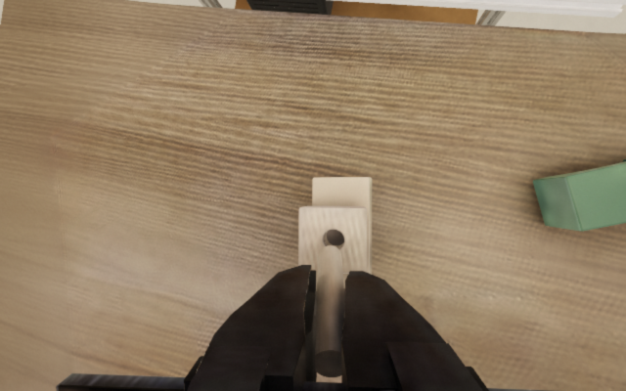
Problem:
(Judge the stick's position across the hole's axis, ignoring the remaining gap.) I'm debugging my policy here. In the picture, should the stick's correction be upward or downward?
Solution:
Upward
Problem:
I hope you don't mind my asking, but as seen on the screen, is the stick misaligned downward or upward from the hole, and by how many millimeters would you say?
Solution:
Downward, 4.4 mm
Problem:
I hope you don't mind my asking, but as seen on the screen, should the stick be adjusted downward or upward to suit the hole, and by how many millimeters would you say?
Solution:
Upward, 4.4 mm
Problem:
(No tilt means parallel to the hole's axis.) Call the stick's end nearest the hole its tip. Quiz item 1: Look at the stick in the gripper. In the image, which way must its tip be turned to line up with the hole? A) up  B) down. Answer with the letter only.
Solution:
B
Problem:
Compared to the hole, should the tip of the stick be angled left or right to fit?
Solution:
Right.
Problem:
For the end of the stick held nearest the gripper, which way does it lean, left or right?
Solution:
right
